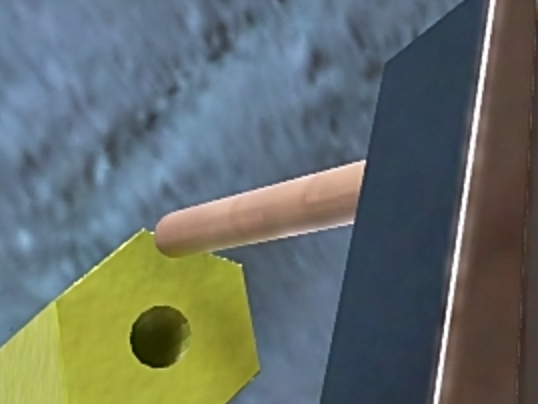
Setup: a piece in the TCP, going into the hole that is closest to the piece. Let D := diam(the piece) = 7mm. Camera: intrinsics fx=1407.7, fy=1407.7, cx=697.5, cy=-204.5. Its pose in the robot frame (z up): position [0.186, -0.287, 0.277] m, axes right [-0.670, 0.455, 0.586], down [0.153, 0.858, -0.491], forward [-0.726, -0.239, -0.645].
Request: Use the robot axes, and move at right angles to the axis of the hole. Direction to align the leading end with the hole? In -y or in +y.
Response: +y
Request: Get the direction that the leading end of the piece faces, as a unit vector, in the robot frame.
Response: [-0.10, -0.18, -0.98]
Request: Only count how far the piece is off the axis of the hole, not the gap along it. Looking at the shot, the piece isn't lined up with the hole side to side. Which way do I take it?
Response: Right
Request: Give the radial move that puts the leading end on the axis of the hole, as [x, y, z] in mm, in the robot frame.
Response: [4.8, 12.7, 0.0]
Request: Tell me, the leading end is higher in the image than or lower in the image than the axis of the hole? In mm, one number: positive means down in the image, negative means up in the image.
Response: -13
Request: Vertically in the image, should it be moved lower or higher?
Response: Lower
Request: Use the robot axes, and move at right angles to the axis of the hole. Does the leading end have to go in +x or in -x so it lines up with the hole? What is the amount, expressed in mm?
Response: +x, 5 mm
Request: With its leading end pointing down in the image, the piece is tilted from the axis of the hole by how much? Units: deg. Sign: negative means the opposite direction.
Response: -12
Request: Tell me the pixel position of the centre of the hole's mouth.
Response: (160, 336)
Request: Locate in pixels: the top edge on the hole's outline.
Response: (167, 305)
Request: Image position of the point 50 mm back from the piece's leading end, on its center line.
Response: (296, 206)
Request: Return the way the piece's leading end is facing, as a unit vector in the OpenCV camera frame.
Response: [-0.59, 0.31, 0.75]
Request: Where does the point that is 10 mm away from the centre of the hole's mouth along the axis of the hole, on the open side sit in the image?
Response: (183, 320)
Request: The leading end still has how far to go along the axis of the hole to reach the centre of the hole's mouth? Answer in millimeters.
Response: 7 mm
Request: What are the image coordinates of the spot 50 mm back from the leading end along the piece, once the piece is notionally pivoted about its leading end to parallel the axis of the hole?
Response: (306, 126)
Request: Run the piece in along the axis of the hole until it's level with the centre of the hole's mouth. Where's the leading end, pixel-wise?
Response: (160, 247)
